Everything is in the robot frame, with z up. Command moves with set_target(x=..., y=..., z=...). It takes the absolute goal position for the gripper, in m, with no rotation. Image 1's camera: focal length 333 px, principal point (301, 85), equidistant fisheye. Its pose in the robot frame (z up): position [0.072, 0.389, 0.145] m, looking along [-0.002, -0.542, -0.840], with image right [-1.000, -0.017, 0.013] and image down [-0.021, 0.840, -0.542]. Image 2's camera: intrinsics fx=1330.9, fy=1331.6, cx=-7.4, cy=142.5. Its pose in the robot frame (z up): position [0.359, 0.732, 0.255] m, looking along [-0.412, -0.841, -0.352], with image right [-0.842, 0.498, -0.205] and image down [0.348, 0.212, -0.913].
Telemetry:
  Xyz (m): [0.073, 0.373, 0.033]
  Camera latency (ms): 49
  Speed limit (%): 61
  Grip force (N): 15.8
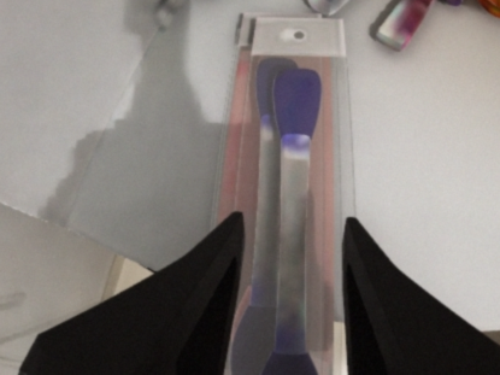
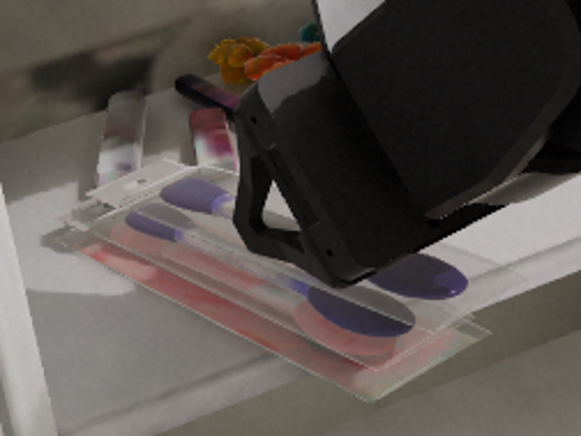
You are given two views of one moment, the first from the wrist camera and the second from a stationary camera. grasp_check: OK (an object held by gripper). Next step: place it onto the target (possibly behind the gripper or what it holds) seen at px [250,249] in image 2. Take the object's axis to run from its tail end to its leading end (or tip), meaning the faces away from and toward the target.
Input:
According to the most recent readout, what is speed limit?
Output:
61%
